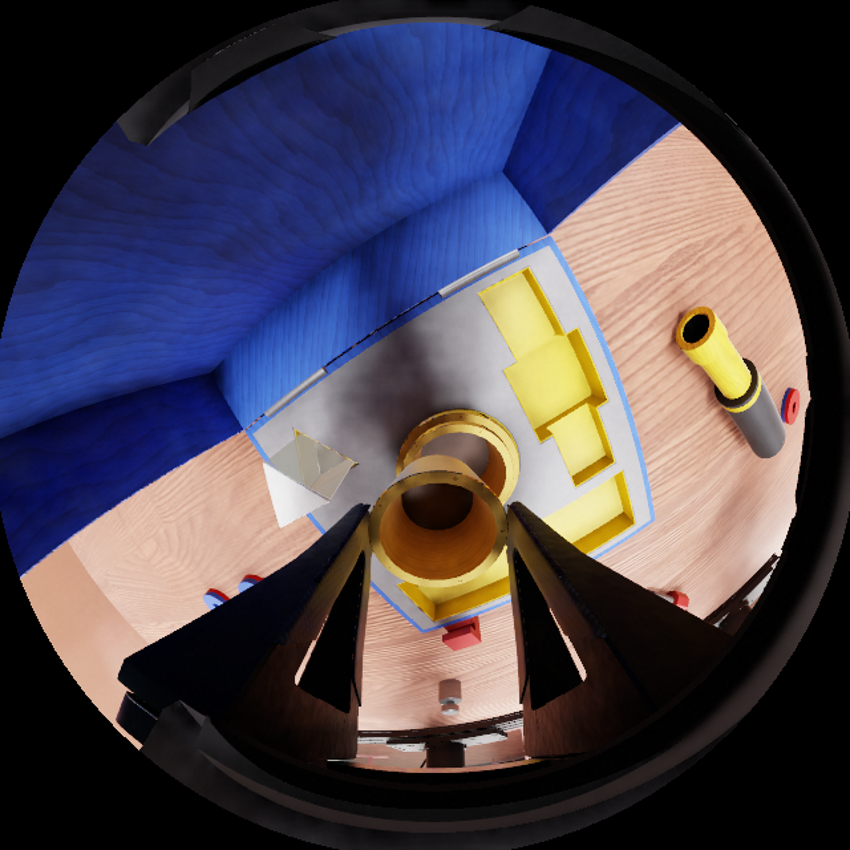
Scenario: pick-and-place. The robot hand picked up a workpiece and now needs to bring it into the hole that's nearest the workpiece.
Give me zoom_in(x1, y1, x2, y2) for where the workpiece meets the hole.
zoom_in(340, 420, 570, 650)
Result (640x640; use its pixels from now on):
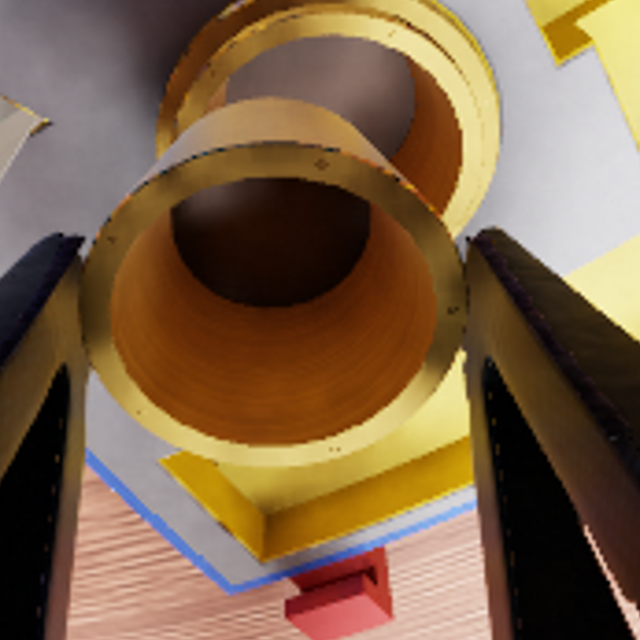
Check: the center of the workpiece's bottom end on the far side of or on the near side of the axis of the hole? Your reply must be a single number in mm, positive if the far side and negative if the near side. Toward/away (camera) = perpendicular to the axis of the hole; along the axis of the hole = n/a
-1.0
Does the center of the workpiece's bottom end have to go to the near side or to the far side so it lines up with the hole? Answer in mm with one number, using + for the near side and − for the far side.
-1.0
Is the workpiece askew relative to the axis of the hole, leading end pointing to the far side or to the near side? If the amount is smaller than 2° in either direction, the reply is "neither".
far side
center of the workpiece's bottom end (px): (271, 210)
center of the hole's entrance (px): (329, 164)
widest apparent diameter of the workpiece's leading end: 240 px
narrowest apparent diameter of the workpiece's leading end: 215 px
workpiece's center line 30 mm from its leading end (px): (273, 325)
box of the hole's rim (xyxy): [194, 35, 463, 275]
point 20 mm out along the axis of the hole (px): (338, 229)
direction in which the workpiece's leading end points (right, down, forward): [0.03, -0.20, 0.98]
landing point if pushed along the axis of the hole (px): (270, 163)
